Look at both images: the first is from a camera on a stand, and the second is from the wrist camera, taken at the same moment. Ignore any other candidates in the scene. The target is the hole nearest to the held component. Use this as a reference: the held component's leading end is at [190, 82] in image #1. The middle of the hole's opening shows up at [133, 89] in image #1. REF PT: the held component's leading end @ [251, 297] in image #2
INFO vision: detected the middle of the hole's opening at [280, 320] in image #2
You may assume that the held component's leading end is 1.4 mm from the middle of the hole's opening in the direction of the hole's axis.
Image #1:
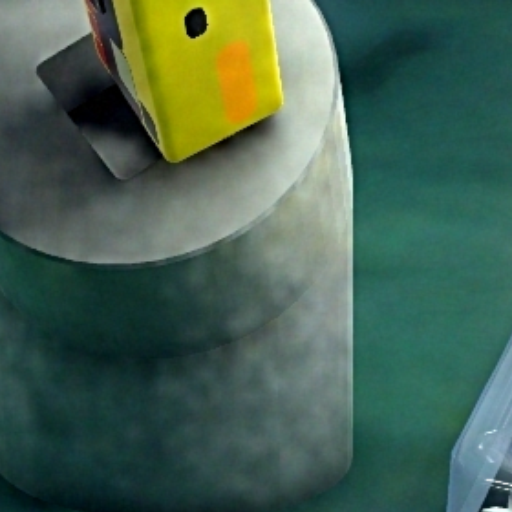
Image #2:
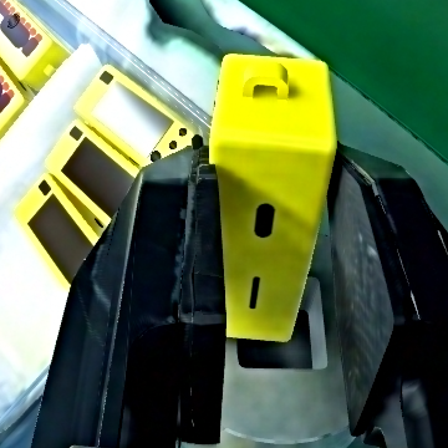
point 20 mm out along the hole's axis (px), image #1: [111, 12]
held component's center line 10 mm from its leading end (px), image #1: [182, 44]
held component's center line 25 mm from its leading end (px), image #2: [260, 230]
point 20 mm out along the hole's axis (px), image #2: [293, 270]
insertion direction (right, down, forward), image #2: [0.00, 0.75, 0.66]
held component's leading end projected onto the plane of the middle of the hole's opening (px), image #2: [250, 300]
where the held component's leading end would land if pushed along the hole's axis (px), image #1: [191, 88]
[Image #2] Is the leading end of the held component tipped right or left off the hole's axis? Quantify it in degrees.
1° right
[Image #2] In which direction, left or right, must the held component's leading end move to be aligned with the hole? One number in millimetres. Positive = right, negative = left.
8.3
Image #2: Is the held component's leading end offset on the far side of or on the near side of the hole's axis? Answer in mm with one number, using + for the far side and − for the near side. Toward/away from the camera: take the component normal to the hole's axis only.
3.8
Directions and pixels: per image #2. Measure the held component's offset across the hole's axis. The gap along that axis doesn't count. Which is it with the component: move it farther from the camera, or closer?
Move it closer to the camera, 3.8 mm.
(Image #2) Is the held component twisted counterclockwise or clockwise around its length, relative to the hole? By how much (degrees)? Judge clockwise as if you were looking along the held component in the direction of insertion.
5° clockwise
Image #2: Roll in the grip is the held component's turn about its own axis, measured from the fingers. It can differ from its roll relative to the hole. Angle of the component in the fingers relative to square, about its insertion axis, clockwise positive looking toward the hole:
+5°
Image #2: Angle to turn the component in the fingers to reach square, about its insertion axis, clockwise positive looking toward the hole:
-5°
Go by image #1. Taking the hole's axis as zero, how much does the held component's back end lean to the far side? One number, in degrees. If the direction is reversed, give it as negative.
0
